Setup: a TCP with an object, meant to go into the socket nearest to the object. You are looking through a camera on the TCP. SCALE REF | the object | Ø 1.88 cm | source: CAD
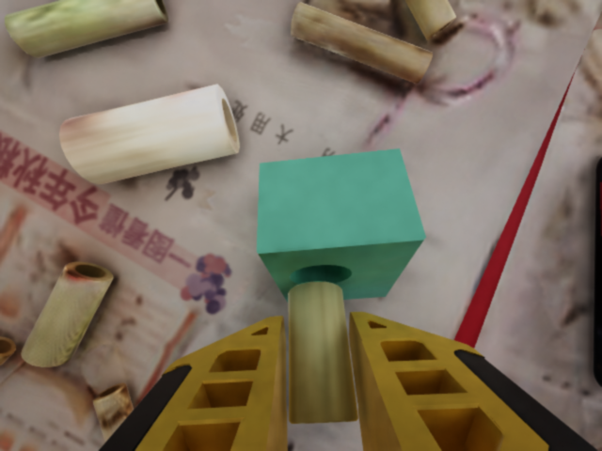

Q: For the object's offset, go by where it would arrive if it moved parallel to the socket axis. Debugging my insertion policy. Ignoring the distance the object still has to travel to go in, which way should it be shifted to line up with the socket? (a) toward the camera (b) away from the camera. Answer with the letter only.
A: a
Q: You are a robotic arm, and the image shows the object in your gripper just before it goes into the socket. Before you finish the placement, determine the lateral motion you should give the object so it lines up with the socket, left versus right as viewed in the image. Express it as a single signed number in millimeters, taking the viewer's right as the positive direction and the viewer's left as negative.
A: +2.2 mm
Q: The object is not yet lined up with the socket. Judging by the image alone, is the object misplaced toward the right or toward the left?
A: Toward the left
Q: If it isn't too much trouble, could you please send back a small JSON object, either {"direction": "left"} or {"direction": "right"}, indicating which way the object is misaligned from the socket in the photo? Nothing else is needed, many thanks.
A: {"direction": "left"}
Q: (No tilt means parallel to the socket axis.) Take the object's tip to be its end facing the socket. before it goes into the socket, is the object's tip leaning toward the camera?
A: no
